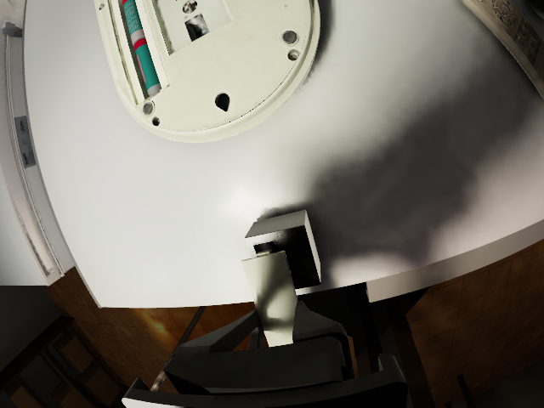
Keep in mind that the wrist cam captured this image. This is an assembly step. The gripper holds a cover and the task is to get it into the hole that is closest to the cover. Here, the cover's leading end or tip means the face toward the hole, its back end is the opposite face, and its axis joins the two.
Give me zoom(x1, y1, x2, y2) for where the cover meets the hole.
zoom(220, 200, 320, 300)
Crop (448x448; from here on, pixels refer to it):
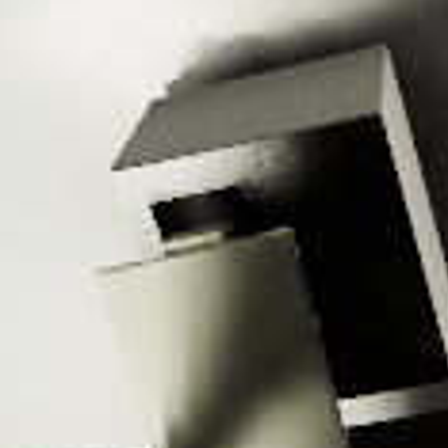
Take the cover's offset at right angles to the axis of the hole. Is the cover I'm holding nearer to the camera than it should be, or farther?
It's farther than it should be.
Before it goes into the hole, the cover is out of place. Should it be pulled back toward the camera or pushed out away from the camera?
Pulled back
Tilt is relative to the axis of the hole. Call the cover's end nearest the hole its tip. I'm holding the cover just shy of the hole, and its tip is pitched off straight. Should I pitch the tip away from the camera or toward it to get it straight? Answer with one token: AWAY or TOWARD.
TOWARD
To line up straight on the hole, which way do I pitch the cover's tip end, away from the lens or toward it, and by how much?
Toward the lens, 13°
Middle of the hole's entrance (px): (204,222)
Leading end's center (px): (204,236)
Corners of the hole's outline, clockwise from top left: (148,203), (240,184), (259,241), (168,259)
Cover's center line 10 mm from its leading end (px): (195,256)
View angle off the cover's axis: 18°
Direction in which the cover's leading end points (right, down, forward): [0.10, -0.09, 0.99]
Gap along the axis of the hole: 1 mm
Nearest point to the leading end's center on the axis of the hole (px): (202,225)
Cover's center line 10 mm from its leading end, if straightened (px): (191,269)
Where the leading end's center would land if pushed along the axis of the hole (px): (205,233)
